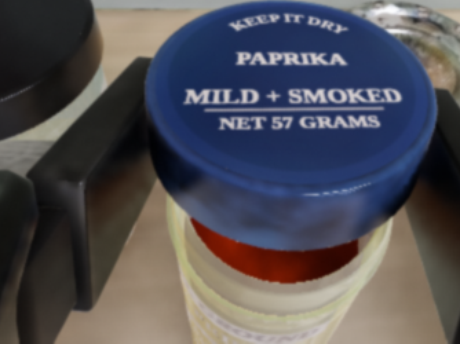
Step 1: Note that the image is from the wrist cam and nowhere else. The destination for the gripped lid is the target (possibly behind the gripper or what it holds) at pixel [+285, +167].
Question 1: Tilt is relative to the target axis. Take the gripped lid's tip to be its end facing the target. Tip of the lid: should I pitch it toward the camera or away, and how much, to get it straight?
Away, 9°
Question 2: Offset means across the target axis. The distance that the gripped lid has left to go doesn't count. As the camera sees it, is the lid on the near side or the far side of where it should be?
the far side
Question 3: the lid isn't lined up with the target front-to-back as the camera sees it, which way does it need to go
forward, toward the camera
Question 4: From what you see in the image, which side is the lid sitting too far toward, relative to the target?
The left
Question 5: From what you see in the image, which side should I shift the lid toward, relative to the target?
The right
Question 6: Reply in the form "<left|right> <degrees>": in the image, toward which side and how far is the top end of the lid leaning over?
left 2
